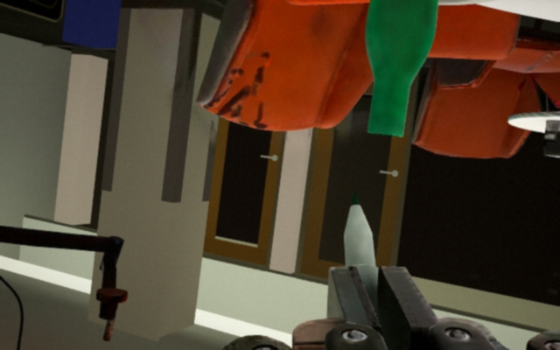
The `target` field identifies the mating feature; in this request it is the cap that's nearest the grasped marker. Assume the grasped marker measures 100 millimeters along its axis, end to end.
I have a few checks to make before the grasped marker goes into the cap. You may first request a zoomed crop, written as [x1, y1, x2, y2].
[260, 50, 480, 270]
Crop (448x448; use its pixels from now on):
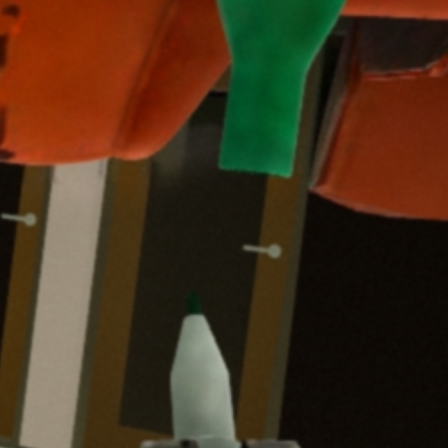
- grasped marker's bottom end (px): (191, 287)
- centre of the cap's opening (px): (254, 172)
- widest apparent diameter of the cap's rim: 64 px
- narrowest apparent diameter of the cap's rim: 2 px
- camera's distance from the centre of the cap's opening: 18.9 cm
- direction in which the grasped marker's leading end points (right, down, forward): [-0.02, -0.89, 0.45]
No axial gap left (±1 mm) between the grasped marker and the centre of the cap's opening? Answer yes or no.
no
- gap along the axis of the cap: 18.1 mm
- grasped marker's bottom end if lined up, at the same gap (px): (237, 293)
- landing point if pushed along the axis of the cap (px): (208, 166)
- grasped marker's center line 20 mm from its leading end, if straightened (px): (173, 419)
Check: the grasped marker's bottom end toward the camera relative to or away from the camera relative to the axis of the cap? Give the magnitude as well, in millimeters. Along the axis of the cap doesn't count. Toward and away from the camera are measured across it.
Can't tell exactly from this view: somewhere between 9.0 mm toward and 17.0 mm away. I'd look again from closer, or from another side.
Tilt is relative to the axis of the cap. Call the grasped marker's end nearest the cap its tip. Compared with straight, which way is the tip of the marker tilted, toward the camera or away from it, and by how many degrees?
Away from the camera, 28.3°
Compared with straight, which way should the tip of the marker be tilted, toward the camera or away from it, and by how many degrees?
Toward the camera, 28.3°
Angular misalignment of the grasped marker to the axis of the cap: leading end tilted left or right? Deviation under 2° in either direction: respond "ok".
left
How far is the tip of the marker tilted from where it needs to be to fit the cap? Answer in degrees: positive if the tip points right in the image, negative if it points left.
-11.9°
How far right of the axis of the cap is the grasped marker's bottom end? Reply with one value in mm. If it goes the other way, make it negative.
-6.8
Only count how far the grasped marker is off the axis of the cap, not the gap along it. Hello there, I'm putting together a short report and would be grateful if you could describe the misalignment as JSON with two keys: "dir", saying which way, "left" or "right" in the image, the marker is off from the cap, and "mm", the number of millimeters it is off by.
{"dir": "left", "mm": 6.8}
